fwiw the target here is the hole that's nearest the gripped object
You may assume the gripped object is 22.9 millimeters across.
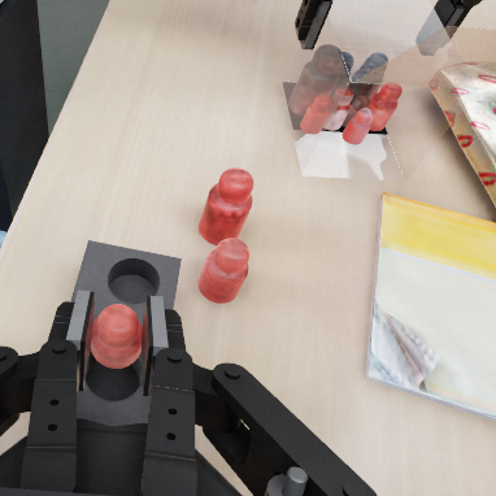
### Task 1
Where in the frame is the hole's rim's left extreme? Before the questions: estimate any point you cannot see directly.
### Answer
(84, 368)
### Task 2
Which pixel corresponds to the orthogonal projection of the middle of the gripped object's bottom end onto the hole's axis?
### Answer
(116, 350)
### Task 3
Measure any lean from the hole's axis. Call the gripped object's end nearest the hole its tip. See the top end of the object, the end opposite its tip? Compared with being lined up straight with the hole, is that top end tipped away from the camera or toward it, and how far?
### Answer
Toward the camera, 5.3 degrees.
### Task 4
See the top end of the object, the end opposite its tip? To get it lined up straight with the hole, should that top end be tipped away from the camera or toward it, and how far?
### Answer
Away from the camera, 5.3 degrees.
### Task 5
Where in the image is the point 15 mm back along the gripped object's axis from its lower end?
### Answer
(117, 332)
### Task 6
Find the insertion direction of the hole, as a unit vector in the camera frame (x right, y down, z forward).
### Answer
[-0.05, 0.52, 0.85]
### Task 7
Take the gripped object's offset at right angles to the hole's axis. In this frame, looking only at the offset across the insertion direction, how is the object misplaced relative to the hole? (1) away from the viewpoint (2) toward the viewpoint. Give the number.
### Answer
1
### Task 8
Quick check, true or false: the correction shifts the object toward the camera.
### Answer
True
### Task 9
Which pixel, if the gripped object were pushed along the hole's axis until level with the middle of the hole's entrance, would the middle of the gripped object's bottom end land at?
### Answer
(113, 366)
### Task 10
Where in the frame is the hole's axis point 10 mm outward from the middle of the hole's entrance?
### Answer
(114, 364)
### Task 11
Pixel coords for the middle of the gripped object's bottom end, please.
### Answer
(116, 343)
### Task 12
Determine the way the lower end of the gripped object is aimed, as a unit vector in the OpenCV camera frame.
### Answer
[-0.03, 0.44, 0.90]
